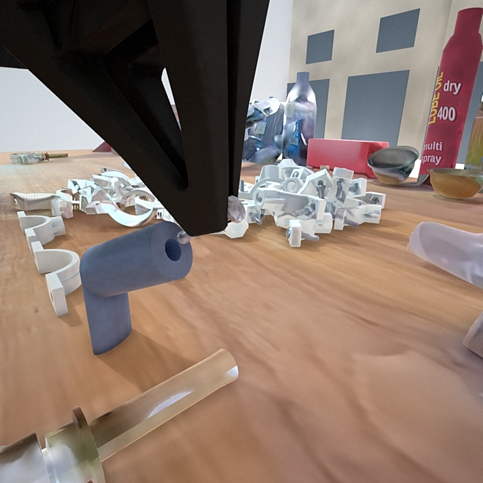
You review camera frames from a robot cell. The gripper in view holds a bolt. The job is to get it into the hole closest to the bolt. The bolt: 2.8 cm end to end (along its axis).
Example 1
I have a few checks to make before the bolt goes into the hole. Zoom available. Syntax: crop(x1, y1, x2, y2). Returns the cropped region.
crop(100, 130, 290, 320)
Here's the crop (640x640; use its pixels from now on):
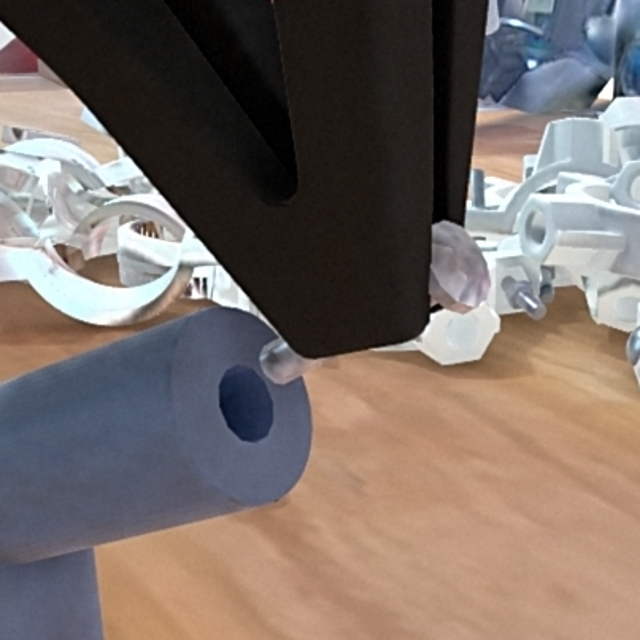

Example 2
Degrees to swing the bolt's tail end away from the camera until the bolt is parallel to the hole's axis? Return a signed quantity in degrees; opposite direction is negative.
9

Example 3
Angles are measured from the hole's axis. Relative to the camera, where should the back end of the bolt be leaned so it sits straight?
Away from the camera

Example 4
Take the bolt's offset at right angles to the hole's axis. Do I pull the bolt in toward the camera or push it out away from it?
Push it out away from the camera, 3.5 mm.

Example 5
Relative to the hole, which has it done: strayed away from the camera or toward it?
toward

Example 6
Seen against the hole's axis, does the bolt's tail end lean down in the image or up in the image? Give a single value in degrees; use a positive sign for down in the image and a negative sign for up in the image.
-7

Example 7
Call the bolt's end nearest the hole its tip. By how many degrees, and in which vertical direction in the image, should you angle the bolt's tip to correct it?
7° up

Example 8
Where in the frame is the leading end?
[277, 363]

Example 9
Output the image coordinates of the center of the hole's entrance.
[246, 403]

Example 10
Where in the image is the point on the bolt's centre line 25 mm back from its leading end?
[447, 271]

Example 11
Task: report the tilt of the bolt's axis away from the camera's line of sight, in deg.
44 degrees

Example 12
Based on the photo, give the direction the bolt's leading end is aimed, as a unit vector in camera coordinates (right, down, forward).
[-0.73, 0.33, 0.60]

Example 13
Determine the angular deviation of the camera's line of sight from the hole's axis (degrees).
50 degrees

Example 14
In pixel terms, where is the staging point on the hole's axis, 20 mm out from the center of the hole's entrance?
[392, 360]

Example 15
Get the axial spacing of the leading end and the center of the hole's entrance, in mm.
8.5 mm

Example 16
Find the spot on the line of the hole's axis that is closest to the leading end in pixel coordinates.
[305, 386]

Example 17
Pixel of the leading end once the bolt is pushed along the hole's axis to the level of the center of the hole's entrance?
[217, 382]
